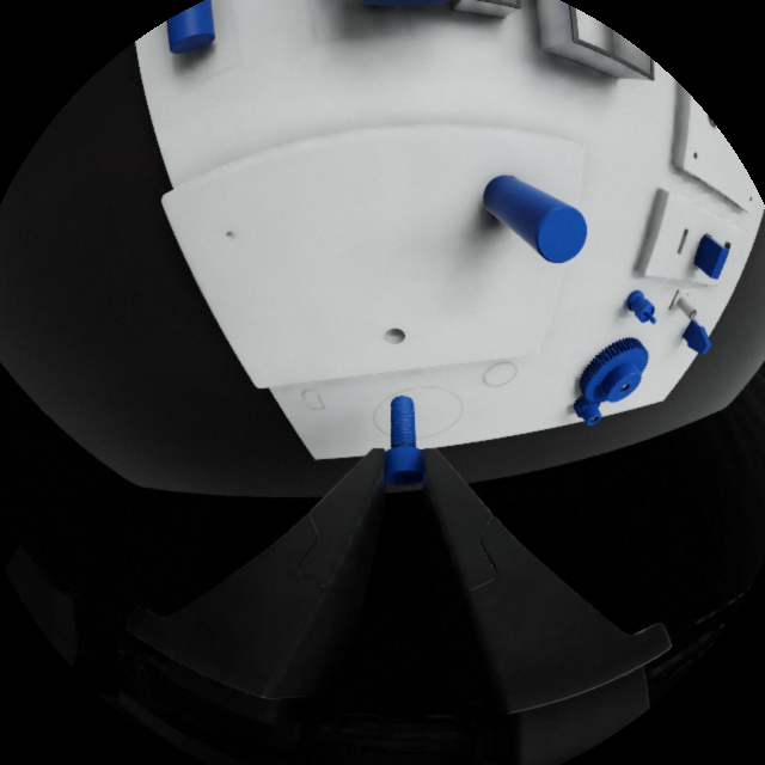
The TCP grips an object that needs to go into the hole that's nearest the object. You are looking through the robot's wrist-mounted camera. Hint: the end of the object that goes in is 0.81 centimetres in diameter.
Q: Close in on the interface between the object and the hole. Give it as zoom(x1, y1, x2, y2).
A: zoom(320, 310, 530, 520)
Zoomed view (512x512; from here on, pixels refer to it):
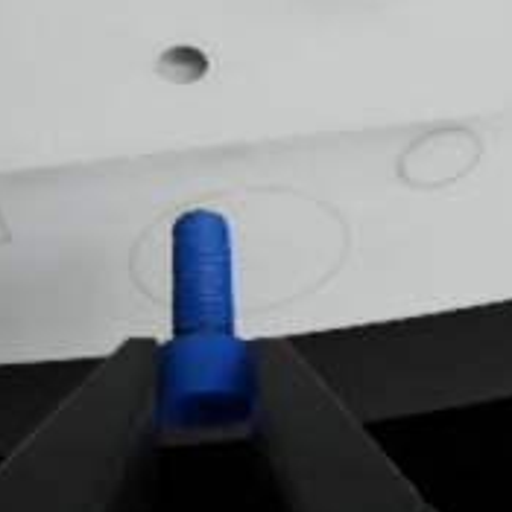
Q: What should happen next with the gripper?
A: Tilt the object's rear end 5° right, pivoting on its leading end. Then push it straight in.
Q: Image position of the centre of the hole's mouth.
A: (181, 66)
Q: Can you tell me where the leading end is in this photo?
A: (200, 227)
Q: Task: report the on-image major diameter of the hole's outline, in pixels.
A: 51 px
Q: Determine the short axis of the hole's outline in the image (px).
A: 38 px
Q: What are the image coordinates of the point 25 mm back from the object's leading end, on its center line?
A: (204, 387)
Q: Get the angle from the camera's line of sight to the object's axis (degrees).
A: 53°
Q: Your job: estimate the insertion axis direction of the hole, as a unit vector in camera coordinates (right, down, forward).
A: [-0.06, -0.75, 0.66]
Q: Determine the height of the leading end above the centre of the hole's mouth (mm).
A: 35.6 mm
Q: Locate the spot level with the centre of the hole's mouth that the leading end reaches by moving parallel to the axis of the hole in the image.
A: (179, 67)
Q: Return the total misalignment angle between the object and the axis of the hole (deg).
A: 5°
